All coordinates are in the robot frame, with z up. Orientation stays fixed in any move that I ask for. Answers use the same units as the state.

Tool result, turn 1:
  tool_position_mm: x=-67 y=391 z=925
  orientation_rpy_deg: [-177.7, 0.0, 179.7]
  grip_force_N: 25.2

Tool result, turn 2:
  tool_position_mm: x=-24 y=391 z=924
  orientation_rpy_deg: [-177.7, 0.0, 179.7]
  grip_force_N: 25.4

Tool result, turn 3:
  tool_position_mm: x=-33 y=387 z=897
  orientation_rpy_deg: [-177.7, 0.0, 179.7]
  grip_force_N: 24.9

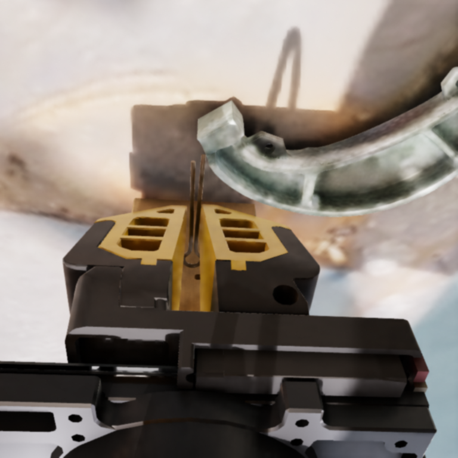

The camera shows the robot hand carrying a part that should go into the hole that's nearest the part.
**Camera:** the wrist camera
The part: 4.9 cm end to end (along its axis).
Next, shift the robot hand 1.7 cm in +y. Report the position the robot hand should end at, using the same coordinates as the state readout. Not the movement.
x=-33 y=404 z=897
